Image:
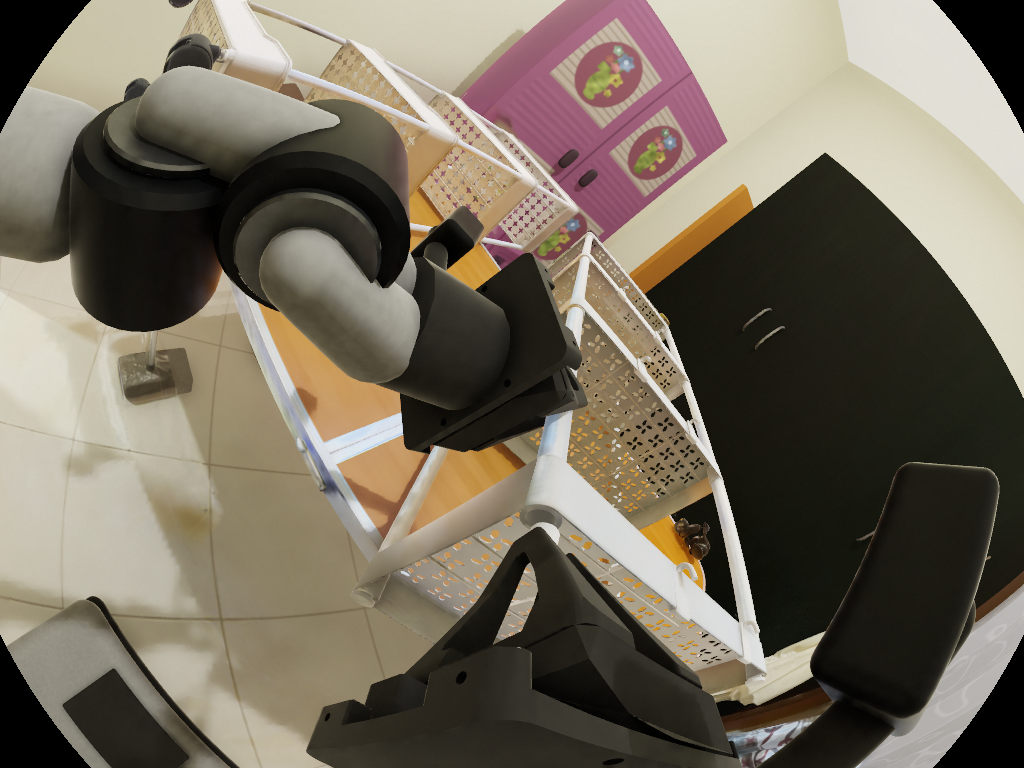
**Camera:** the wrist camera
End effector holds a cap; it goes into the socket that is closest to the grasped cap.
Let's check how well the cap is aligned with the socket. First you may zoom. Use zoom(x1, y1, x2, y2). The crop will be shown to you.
zoom(490, 470, 590, 570)
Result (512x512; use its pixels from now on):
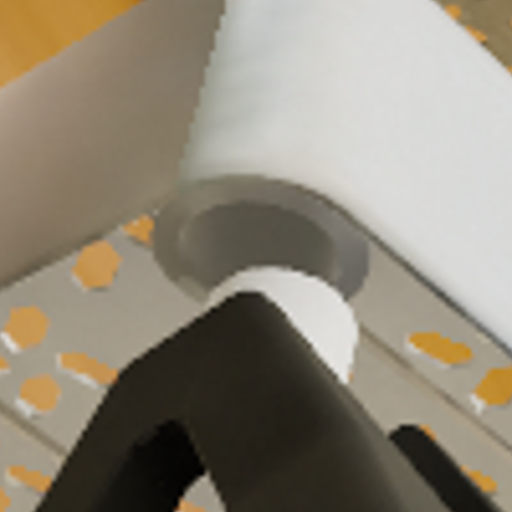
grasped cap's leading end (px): (283, 313)
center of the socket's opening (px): (258, 256)
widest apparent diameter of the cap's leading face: 153 px
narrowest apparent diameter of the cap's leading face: 93 px
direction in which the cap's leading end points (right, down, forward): [0.26, -0.48, 0.84]
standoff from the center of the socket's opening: 2 mm
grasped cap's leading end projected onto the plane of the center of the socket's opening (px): (287, 294)
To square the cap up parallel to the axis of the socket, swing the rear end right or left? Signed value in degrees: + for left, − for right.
-3
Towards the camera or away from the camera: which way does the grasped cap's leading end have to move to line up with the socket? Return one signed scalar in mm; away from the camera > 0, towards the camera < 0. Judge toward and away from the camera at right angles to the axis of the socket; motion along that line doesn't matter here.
-4
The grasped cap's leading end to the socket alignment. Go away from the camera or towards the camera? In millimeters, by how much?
towards, 4 mm
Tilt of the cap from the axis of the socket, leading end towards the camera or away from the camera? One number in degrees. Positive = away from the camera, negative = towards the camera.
0
